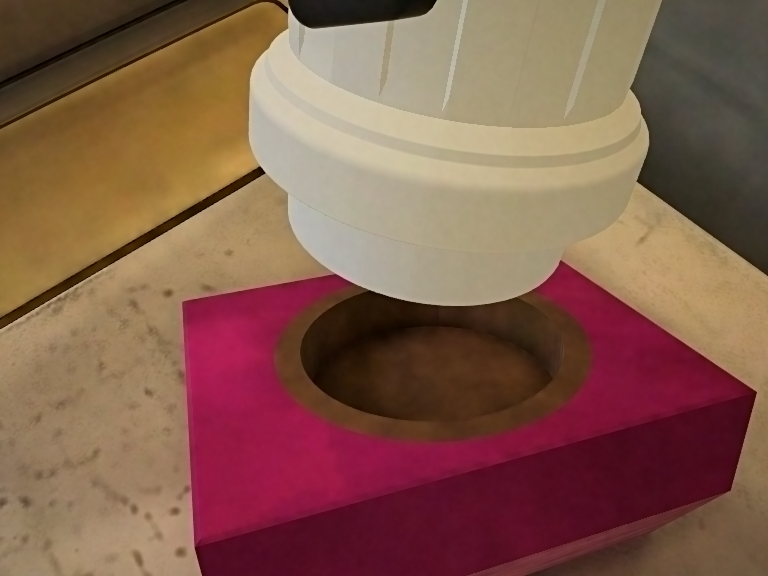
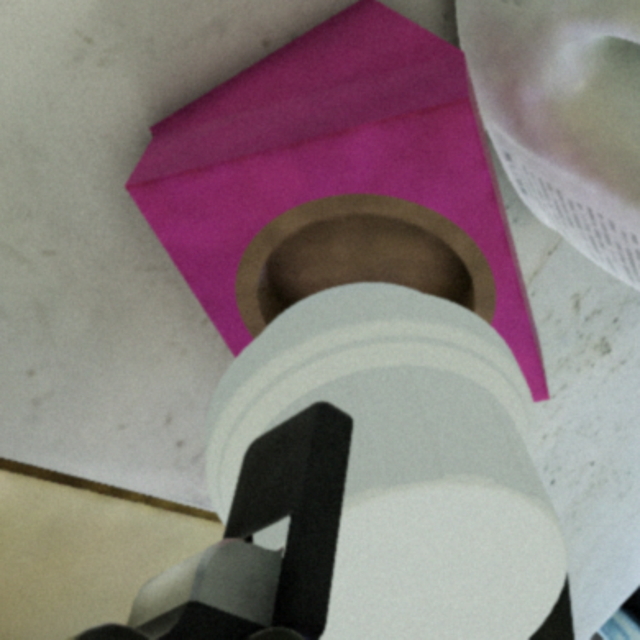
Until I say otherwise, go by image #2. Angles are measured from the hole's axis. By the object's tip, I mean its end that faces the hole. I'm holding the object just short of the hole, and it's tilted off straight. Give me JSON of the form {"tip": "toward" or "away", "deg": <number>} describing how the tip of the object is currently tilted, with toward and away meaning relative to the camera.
{"tip": "away", "deg": 11}
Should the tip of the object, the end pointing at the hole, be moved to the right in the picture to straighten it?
Yes
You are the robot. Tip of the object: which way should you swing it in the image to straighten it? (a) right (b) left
a
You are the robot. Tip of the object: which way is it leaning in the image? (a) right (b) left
b
